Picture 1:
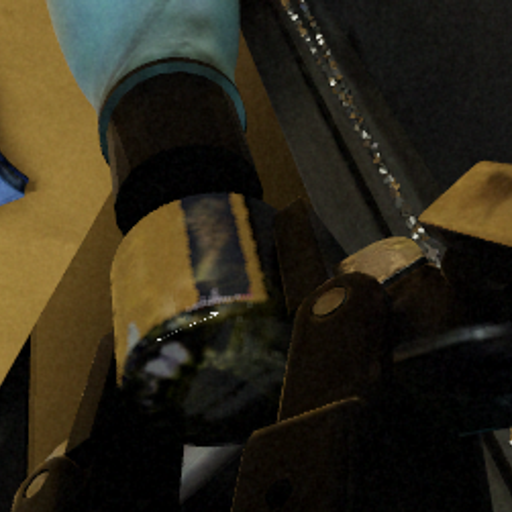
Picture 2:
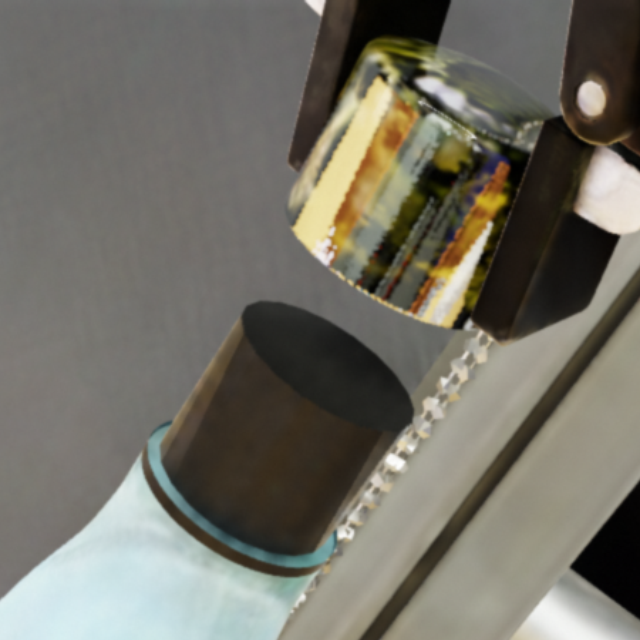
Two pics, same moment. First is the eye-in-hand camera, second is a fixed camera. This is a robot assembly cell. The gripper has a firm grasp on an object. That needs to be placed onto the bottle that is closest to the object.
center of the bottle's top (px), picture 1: [189, 208]
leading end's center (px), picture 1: [207, 272]
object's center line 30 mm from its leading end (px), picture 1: [232, 390]
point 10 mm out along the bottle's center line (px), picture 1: [196, 238]
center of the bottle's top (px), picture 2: [329, 363]
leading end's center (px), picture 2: [391, 259]
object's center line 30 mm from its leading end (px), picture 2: [486, 96]
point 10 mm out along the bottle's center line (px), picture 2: [361, 316]
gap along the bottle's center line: 20.9 mm
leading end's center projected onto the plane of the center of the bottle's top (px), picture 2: [325, 359]
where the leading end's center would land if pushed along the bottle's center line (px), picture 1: [192, 205]
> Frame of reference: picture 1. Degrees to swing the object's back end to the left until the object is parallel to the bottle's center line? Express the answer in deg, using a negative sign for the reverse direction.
-1
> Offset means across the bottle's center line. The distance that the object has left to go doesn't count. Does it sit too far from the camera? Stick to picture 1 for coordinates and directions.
No.
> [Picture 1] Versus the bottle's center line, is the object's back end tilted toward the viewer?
yes
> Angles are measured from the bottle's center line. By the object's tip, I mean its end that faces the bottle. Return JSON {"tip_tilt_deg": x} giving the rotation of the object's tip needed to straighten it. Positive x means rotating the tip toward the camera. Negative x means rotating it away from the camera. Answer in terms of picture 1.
{"tip_tilt_deg": 4}
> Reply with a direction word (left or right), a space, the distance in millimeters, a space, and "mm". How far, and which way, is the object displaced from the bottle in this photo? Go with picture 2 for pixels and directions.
left 1.0 mm
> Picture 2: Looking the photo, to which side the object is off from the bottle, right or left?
Left
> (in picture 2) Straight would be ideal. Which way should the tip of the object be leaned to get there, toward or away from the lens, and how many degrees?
Toward the lens, 3°
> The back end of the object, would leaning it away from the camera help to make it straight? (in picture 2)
Yes
